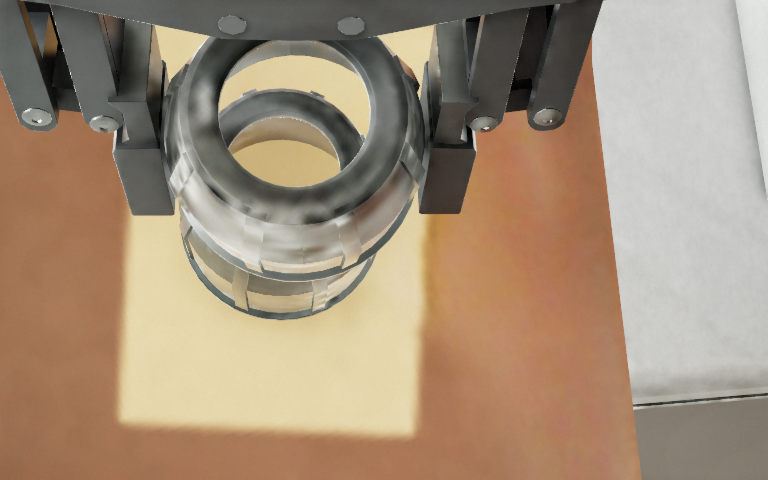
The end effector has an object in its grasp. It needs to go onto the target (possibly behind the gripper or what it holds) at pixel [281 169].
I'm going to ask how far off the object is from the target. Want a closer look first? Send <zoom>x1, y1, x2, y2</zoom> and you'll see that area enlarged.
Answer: <zoom>110, 30, 450, 370</zoom>
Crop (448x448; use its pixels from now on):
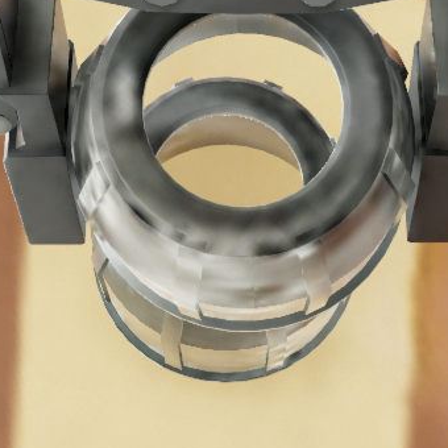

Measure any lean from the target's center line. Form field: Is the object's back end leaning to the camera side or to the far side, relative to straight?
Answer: The back end leans 6.8° to the camera side.

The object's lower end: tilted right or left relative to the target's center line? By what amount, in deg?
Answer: right, 1.0°

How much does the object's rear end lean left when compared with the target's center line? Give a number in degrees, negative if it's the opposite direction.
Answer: +1.0

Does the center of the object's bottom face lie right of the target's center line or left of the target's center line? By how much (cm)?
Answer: right, 0.28 cm
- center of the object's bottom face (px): (246, 169)
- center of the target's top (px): (226, 184)
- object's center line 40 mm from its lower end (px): (243, 115)
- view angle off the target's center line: 15.4°
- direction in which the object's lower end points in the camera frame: [-0.07, 0.09, 0.99]
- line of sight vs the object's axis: 9.2°
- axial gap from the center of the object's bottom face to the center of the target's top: 0.73 cm
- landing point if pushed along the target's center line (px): (245, 183)
